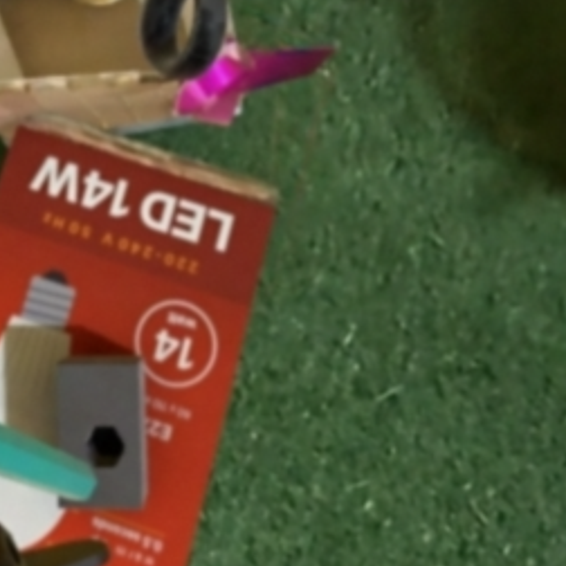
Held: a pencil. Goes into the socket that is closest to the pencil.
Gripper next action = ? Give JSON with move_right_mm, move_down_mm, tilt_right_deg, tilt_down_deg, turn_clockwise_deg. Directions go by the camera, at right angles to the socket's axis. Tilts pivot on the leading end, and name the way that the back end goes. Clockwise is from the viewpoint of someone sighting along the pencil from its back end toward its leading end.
{"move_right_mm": 2.8, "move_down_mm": -2.9, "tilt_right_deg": 7, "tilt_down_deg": 12, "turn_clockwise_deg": 0}
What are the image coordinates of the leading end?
(79, 481)
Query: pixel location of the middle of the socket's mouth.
(103, 447)
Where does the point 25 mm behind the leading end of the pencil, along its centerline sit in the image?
(50, 470)
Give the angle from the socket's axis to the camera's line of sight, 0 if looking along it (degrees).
7.8
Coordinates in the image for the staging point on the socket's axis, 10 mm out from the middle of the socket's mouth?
(100, 452)
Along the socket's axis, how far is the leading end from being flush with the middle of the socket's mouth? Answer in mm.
Can't tell exactly when looking along the axis: probably 20 to 54 mm. A look from the side would help.
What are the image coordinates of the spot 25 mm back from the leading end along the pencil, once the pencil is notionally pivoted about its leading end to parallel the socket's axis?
(66, 500)
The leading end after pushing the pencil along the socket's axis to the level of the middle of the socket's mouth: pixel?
(91, 460)
